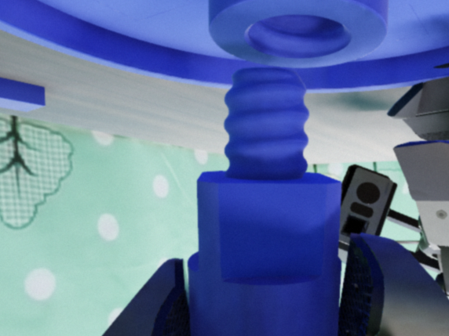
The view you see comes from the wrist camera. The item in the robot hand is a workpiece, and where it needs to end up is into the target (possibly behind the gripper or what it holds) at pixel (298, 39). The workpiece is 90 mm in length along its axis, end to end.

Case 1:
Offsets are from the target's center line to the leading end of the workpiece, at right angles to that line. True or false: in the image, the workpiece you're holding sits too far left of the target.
True

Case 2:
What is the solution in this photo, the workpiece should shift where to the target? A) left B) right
B

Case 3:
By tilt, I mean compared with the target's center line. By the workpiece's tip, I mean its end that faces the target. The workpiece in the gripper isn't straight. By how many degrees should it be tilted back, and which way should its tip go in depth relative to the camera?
9.0°, tip away from the camera

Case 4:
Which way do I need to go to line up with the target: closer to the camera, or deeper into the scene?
Closer to the camera.

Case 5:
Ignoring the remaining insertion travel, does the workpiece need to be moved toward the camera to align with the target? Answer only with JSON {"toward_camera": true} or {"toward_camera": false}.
{"toward_camera": true}

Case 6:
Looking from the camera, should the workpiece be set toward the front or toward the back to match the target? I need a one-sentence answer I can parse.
It should be set toward the front.
